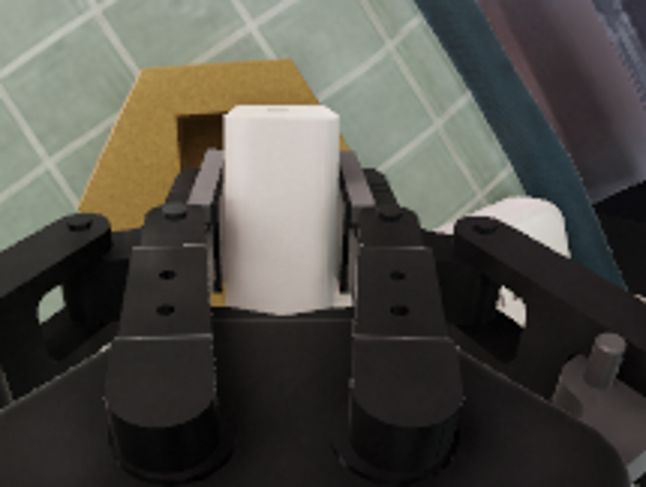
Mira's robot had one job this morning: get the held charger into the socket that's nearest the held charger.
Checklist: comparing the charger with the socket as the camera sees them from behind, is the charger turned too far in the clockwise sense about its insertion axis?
Yes
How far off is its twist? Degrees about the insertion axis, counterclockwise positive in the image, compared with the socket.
-4
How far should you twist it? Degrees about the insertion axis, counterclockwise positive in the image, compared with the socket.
+4
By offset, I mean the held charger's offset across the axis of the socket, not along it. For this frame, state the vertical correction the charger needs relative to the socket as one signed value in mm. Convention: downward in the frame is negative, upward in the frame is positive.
-3 mm
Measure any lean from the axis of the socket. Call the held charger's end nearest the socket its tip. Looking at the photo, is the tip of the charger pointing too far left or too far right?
It's pointing too far right.
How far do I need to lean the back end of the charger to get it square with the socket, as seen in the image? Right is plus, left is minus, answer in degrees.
12°
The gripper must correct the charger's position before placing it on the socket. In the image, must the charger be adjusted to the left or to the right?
To the left
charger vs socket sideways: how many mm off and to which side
15 mm, right
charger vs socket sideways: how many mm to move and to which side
15 mm, left
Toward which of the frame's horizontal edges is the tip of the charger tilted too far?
Toward the top edge
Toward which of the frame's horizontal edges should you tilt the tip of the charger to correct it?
Toward the bottom edge
